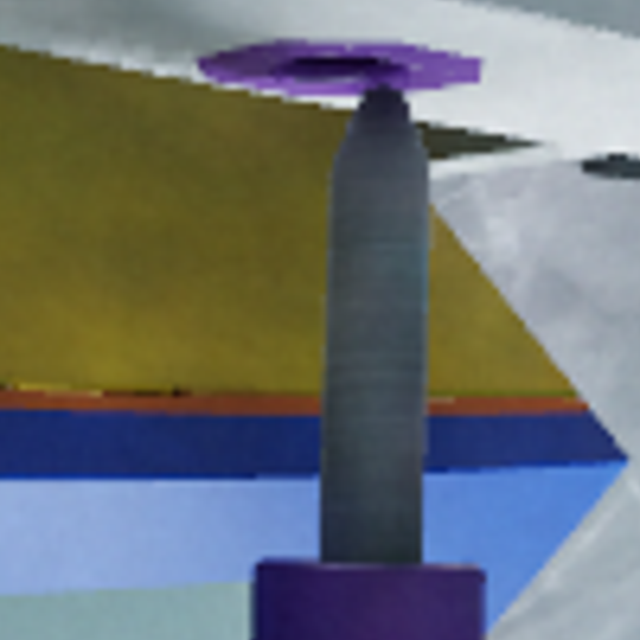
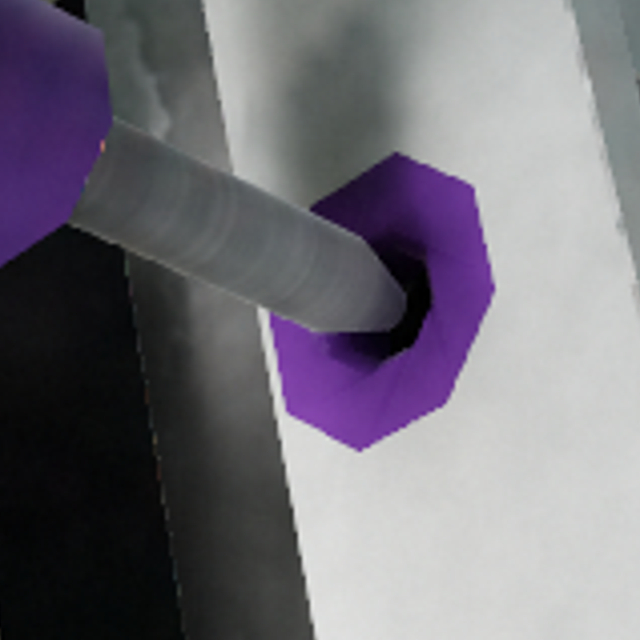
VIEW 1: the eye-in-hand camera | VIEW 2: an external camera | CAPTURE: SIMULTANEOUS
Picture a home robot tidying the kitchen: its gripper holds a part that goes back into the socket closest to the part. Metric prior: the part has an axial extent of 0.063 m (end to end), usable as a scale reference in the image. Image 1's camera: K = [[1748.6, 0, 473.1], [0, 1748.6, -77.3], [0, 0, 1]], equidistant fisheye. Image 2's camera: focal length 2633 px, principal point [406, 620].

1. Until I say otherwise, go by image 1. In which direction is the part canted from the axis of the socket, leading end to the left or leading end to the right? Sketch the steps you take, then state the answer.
Leading end at [383, 88]
30 mm back along its center line: [369, 594]
If it were straight, that would be at [382, 592]
The difference has a component of 14.0 px to the left
At about 17.39 px/mm, that's 14.0 / 17.39 = 0.8 mm
Its back end leans asin(0.8 / 30) = 2° that way, so its leading end points to the right
So: Right

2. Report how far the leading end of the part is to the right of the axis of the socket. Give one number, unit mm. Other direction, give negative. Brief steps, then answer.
Leading end at [383, 88], socket at [341, 70]
Gap along the axis ≈ 1.1 mm
Pushed straight in, it lands at [383, 70]
Its miss has a component of 42.6 px to the right
Scale that way ≈ 16.62 px/mm
Offset = 42.6 / 16.62 = 2.6 mm
So: 2.6

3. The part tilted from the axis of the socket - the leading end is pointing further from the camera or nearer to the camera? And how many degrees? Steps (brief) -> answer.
If it were straight, the part would be seen about 80° from end-on
It's seen about 76° from end-on
Its back end leans 80 - 76 = 4° nearer to the camera, so its leading end points further from the camera
So: Further, 4°

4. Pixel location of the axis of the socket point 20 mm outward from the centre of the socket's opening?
[338, 404]

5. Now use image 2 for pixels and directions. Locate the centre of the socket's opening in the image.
[377, 301]

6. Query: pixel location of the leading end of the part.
[392, 309]

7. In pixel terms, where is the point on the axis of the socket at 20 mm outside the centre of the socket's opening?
[127, 208]

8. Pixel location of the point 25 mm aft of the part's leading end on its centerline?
[71, 161]

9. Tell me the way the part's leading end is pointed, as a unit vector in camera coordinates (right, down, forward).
[0.65, 0.22, 0.72]

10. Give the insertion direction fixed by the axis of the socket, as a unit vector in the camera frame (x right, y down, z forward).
[0.66, 0.16, 0.73]

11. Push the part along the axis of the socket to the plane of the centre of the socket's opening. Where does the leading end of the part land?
[405, 314]
